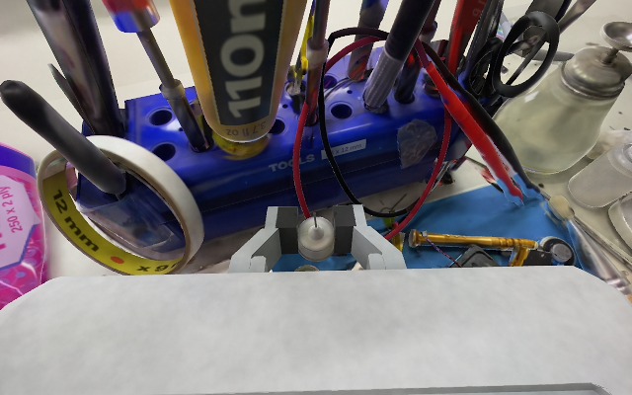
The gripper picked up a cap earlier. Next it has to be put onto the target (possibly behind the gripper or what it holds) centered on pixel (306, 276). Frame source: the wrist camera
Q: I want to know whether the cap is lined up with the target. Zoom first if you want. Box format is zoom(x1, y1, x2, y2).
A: zoom(260, 170, 390, 300)
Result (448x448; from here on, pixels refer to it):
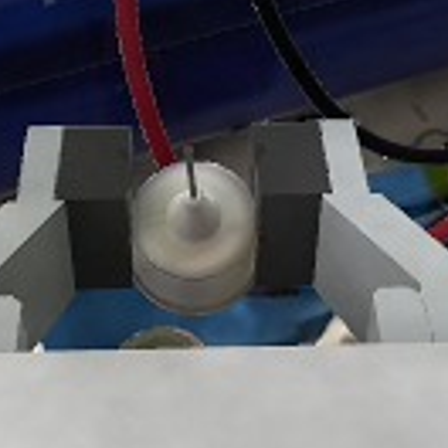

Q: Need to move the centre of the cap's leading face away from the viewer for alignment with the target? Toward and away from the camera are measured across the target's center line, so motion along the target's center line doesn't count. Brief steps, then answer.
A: Bottom at (194, 250), target at (161, 366)
Gap along the axis ≈ 32.1 mm
Pushed straight on, it lands at (194, 317)
Its miss has a component of 46.7 px away from the viewer
Scale that way ≈ 5.76 px/mm
Offset = 46.7 / 5.76 = 8.1 mm
Answer: No

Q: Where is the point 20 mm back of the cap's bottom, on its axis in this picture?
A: (194, 194)

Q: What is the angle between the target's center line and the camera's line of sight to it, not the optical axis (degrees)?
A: 15

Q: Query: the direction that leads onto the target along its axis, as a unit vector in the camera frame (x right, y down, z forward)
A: [0.00, 0.49, 0.87]

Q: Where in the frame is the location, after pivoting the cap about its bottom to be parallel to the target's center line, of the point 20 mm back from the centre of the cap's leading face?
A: (194, 193)
